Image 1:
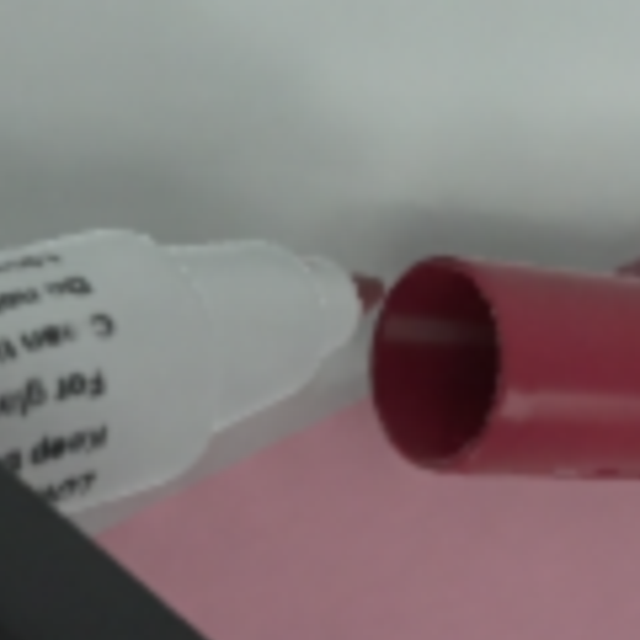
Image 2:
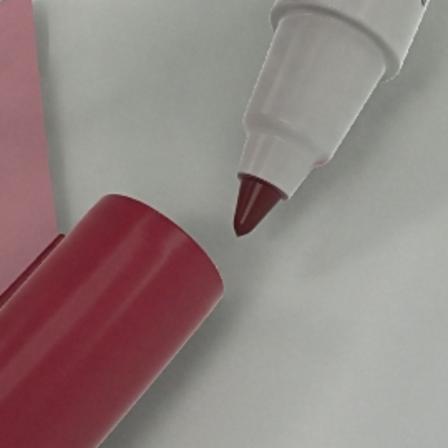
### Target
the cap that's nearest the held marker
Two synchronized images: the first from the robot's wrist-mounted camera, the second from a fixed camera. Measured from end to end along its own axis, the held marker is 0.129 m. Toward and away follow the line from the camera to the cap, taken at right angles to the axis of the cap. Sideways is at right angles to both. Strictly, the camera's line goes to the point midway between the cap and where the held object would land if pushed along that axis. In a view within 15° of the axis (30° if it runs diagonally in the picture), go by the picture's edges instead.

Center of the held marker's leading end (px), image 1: [385, 286]
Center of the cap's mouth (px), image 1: [434, 362]
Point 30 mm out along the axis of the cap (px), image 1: [82, 343]
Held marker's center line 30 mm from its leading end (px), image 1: [74, 371]
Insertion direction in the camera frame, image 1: [0.80, 0.12, 0.59]
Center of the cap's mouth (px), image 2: [160, 248]
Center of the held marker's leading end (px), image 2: [237, 237]
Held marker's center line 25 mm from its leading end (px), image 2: [332, 45]
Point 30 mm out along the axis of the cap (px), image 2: [310, 68]
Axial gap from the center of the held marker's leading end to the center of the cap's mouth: 6.1 mm
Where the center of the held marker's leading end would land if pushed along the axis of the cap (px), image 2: [203, 279]
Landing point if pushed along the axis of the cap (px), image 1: [451, 291]
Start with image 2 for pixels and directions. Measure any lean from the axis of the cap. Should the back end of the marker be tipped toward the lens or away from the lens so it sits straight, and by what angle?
Away from the lens, 13°
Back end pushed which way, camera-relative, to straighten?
Away from the camera.
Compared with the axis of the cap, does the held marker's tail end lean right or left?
Left
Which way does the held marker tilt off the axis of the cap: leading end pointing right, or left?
Right
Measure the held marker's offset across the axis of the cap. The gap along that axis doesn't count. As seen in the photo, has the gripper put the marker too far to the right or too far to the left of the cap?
It has put it too far to the right.
